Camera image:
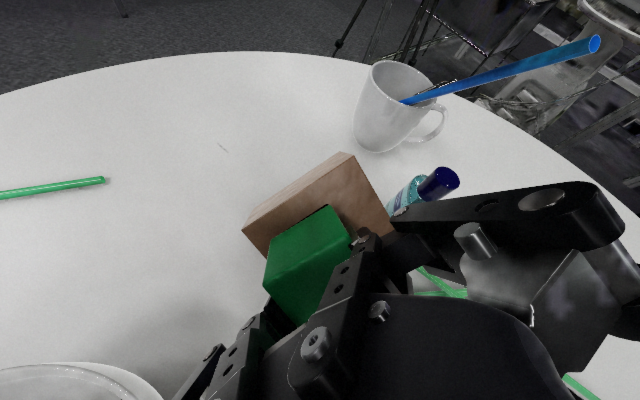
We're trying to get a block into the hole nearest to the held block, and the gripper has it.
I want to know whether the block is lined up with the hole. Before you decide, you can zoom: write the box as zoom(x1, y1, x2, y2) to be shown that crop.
zoom(240, 150, 410, 320)
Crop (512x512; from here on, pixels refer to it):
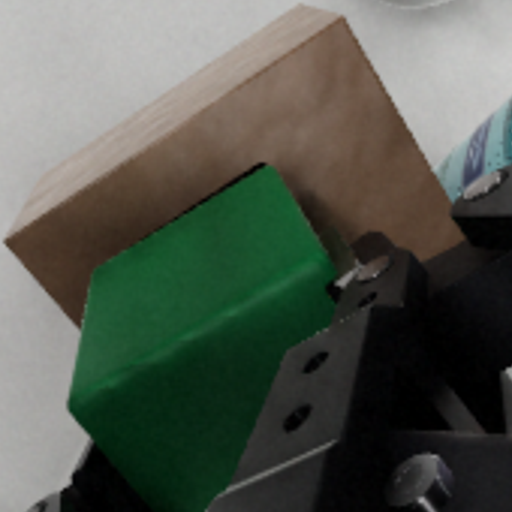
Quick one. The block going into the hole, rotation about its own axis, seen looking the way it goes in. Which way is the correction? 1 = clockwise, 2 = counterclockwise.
2
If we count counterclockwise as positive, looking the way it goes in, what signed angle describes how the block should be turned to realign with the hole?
3°
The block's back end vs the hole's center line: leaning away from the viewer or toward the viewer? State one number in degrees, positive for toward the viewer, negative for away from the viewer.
-1
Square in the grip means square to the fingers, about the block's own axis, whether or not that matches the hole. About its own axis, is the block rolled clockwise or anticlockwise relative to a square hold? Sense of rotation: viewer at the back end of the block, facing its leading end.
Clockwise
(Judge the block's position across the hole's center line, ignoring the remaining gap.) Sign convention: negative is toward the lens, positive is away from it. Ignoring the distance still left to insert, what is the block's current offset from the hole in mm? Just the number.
-3.1
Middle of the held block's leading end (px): (233, 293)
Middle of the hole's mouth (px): (233, 290)
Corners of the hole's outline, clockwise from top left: (93, 270), (264, 158), (364, 308), (206, 408)
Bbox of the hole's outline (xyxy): [93, 158, 364, 408]
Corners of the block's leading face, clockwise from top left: (89, 269), (270, 160), (364, 316), (199, 413)
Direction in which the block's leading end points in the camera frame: [-0.13, -0.28, 0.95]
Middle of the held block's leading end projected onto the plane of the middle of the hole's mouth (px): (230, 279)
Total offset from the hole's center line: 3.2 mm
